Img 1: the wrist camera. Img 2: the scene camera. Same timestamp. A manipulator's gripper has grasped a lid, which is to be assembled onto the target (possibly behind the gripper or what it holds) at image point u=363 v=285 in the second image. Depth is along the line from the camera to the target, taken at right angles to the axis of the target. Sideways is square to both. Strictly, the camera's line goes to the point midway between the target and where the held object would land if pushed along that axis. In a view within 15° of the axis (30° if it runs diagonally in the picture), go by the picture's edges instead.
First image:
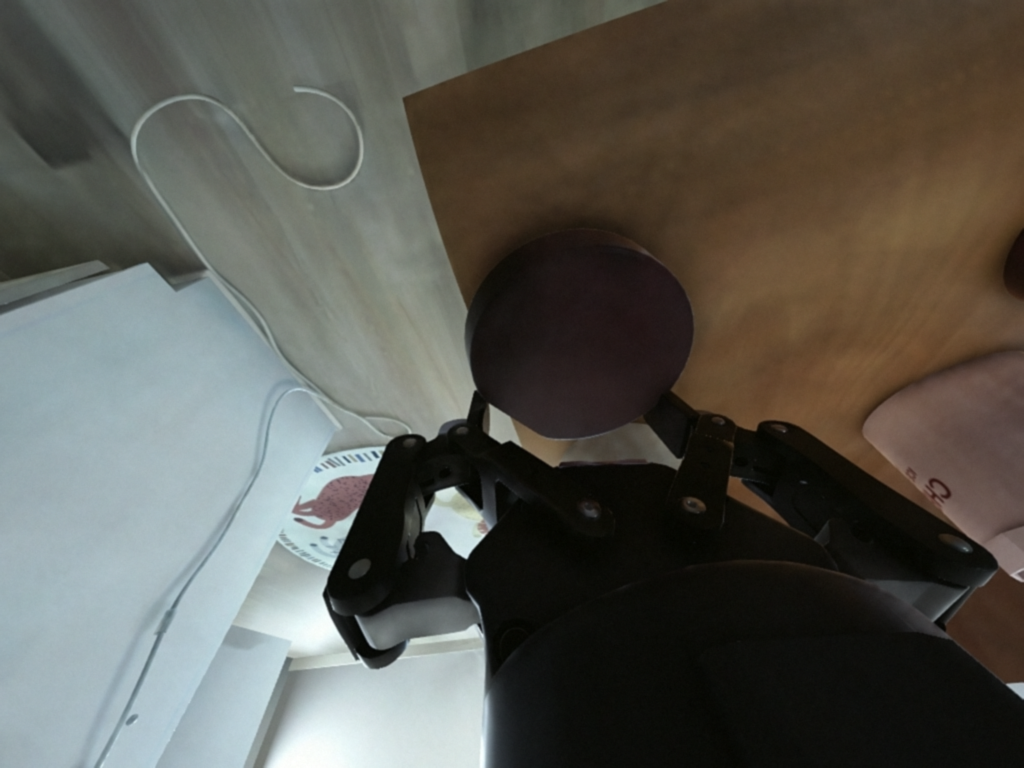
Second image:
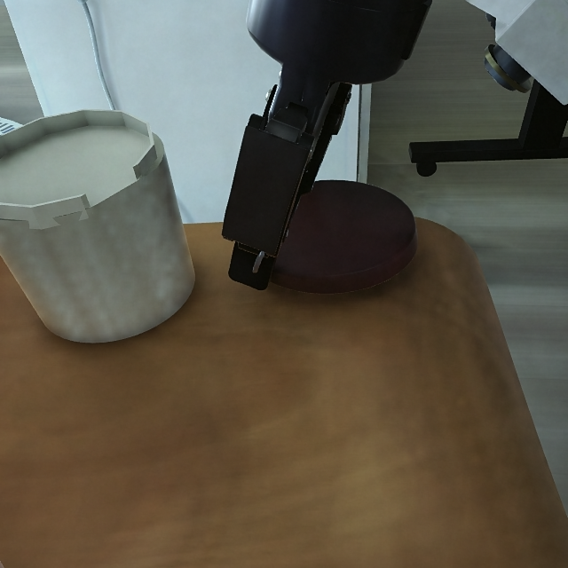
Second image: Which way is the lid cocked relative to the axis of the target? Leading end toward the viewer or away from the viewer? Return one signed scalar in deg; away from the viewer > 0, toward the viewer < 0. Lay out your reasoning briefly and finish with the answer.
If it were straight, the lid would be seen about 52° from end-on
It's seen about 53° from end-on
Its back end leans 53 - 52 = 1° away from the viewer, so its leading end points toward the viewer
=> -1
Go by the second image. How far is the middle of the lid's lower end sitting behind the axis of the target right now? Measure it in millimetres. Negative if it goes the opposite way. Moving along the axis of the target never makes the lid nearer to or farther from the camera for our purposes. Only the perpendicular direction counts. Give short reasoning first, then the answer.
The second image: leading end at [329, 241], target at [363, 285]
The first image: leading end at [567, 345], target at [626, 285]
Let g be the gap along the axis, d the offset away from the second image's camera, and s the offset to the right in the second image
s ≈ -19.8 mm
In the second image it looks 24.9 mm out along the axis: 0.75 g + 0.67 d + 0.03 s = 24.9
In the first image it looks 2.4 mm out along the axis: 0.52 g - 0.52 d - 0.68 s = 2.4
Solving: g = 7.9 mm, d = 29.2 mm
=> 29.2
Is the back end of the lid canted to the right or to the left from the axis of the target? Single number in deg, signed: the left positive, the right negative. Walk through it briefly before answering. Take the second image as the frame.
Leading end at [329, 241]
10 mm back along its center line: [329, 227]
If it were straight, that would be at [329, 227]
The difference has a component of 0.6 px to the left
At about 1.74 px/mm, that's 0.6 / 1.74 = 0.3 mm
Its back end leans asin(0.3 / 10) = 2° that way, so its leading end points to the right
=> 2
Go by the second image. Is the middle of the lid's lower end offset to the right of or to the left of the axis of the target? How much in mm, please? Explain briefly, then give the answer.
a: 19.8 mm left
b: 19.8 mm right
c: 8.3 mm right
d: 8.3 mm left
Leading end at [329, 241], target at [363, 285]
Gap along the axis ≈ 8.0 mm
Pushed straight on, it lands at [329, 252]
Its miss has a component of 34.7 px to the left
Scale that way ≈ 1.75 px/mm
Offset = 34.7 / 1.75 = 19.8 mm
=> a
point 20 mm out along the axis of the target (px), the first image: [644, 305]
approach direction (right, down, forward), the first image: [-0.05, -0.64, 0.77]
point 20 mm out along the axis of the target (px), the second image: [365, 257]
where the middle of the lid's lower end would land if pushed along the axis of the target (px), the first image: [563, 336]
